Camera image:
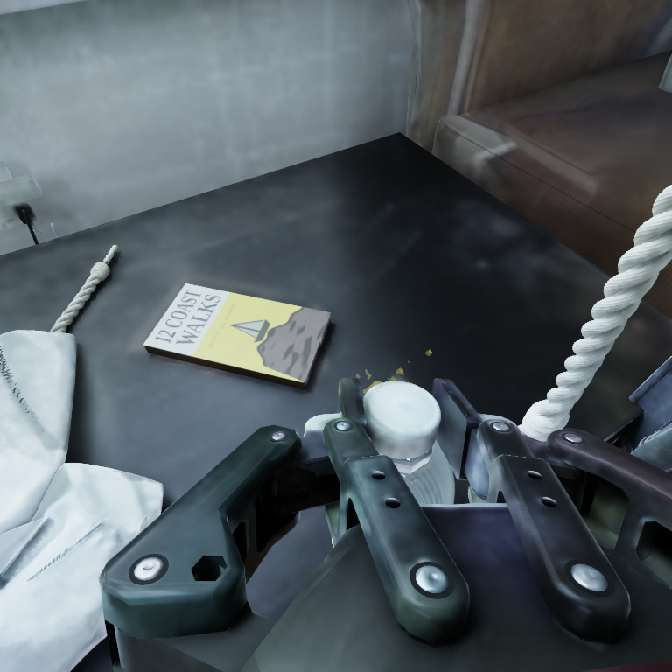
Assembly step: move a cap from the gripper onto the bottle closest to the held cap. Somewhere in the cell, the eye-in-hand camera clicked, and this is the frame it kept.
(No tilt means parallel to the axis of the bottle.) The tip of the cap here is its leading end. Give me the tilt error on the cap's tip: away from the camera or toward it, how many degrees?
Toward the camera, 15°
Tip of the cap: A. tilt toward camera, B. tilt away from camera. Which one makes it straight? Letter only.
B
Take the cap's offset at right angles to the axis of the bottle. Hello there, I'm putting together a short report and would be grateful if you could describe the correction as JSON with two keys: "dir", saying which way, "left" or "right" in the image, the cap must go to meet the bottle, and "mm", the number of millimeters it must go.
{"dir": "right", "mm": 3.1}
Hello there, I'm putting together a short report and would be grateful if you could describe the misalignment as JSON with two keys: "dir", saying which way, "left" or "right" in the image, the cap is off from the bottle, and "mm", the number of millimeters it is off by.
{"dir": "left", "mm": 3.1}
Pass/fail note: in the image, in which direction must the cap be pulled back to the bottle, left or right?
Right
